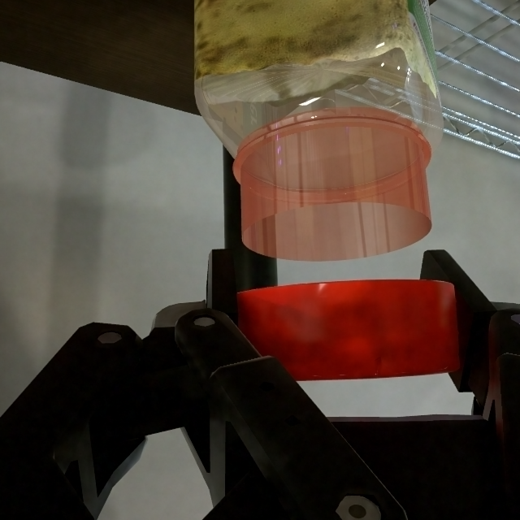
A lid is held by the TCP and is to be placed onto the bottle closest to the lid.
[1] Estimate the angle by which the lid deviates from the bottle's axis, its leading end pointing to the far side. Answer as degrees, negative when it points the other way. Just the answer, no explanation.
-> -7

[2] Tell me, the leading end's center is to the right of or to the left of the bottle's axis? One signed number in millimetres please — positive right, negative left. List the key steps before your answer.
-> Leading end at (339, 292), bottle at (330, 170)
Gap along the axis ≈ 33.3 mm
Pushed straight on, it lands at (330, 170)
Its miss has a component of 0.1 px left
Scale that way ≈ 3.79 px/mm
Offset = 0.1 / 3.79 = 0.0 mm
=> 0.0

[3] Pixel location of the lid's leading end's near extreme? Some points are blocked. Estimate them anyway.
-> (338, 280)

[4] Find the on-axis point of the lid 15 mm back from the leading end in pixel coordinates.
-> (342, 353)

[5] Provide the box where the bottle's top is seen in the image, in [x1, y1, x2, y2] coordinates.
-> [234, 122, 431, 205]

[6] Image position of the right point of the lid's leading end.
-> (452, 286)

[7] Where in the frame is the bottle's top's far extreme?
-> (333, 205)

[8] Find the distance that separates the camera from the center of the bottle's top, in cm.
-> 16.2 cm

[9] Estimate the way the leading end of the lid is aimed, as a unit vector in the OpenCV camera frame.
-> [-0.04, -0.99, 0.15]

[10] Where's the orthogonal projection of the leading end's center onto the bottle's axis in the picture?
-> (339, 292)
